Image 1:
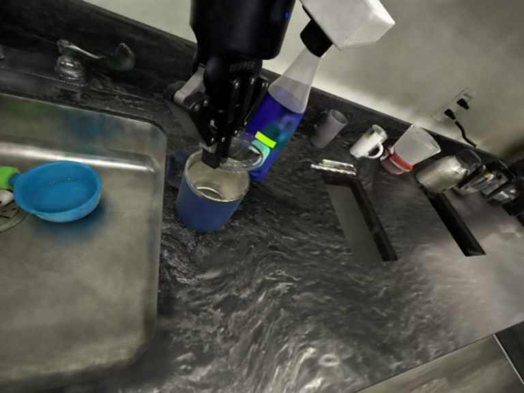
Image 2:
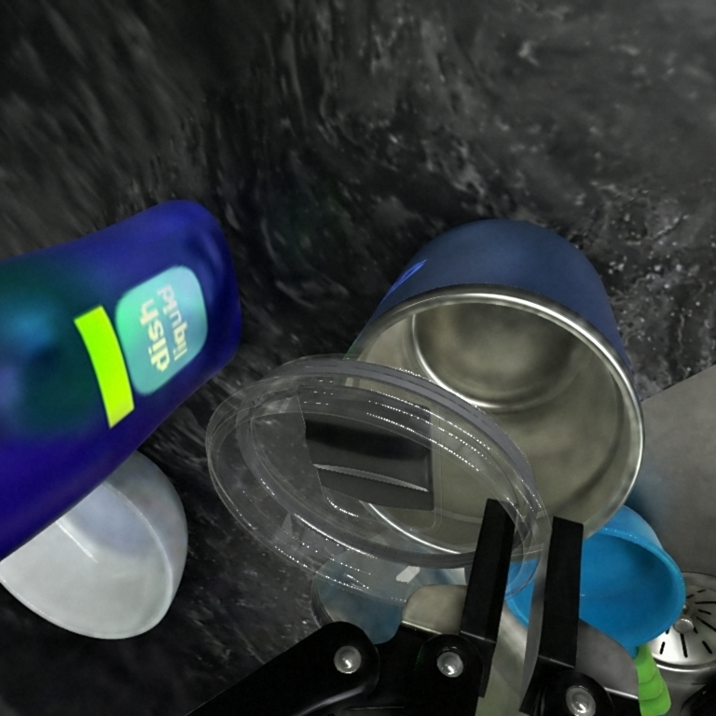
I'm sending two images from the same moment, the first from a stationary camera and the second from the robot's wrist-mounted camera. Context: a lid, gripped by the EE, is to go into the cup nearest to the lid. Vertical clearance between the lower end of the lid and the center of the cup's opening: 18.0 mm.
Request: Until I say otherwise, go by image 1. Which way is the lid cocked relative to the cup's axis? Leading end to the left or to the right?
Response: right

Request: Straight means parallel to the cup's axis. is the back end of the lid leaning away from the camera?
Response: yes

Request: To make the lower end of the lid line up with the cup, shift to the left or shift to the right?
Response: left

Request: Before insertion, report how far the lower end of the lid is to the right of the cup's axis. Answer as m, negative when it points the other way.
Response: 0.0067

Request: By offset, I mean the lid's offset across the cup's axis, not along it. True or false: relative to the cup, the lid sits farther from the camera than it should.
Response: True

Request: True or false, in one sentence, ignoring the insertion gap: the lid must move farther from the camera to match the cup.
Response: False, it must not move farther from the camera.
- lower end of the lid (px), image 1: (233, 156)
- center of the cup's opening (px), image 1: (219, 173)
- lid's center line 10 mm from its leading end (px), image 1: (233, 149)
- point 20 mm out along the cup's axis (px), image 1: (224, 163)
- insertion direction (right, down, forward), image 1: [-0.41, 0.53, 0.74]
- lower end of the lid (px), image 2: (383, 463)
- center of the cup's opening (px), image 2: (475, 441)
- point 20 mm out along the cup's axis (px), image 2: (469, 481)
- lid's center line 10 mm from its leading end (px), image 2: (371, 493)
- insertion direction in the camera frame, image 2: [0.25, -0.40, 0.88]
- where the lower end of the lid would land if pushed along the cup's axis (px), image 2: (396, 430)
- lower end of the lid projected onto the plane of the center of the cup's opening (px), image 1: (229, 164)

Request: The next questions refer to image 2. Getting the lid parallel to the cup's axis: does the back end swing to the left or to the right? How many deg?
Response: 2° right

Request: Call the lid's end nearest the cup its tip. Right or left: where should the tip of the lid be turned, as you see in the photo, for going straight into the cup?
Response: left
